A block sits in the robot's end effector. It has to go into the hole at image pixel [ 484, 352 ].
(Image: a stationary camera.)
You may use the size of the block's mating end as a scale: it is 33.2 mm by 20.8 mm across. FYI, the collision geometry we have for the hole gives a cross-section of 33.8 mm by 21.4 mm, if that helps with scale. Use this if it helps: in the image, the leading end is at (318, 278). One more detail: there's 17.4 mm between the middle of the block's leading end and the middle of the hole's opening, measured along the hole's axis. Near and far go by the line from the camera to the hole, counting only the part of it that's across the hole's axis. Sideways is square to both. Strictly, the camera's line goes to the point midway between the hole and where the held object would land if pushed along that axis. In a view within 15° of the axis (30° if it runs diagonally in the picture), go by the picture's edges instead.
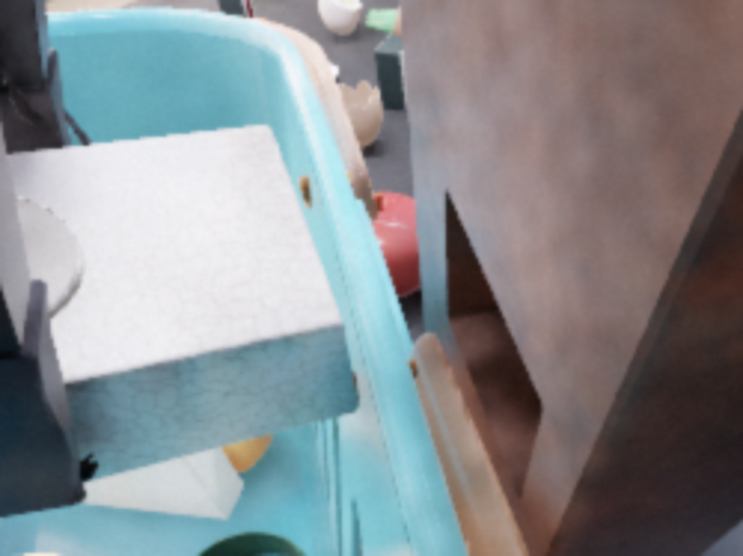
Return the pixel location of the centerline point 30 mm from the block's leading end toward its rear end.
(85, 323)
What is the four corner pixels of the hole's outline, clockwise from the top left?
(444, 183), (543, 407), (520, 502), (447, 317)
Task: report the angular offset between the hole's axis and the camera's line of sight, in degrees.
76.0°
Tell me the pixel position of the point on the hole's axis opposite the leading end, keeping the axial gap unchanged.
(347, 381)
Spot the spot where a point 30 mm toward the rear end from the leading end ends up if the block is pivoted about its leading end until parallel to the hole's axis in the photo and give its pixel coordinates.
(89, 319)
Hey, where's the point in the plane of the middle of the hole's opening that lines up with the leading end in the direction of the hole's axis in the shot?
(436, 257)
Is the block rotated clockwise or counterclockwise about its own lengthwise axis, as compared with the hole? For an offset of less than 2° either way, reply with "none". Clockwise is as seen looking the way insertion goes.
clockwise
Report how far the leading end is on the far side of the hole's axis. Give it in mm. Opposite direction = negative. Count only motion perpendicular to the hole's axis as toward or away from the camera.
18.7
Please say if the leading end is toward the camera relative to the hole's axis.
no
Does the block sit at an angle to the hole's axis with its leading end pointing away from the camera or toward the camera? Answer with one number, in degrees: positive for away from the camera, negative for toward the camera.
4.4
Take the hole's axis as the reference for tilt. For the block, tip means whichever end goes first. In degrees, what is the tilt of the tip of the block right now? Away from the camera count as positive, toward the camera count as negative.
+4.4°
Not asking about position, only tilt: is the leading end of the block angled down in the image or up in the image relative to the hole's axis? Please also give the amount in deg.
up, 1.0°
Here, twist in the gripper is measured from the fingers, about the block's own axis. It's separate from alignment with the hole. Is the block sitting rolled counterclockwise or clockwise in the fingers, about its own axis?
clockwise
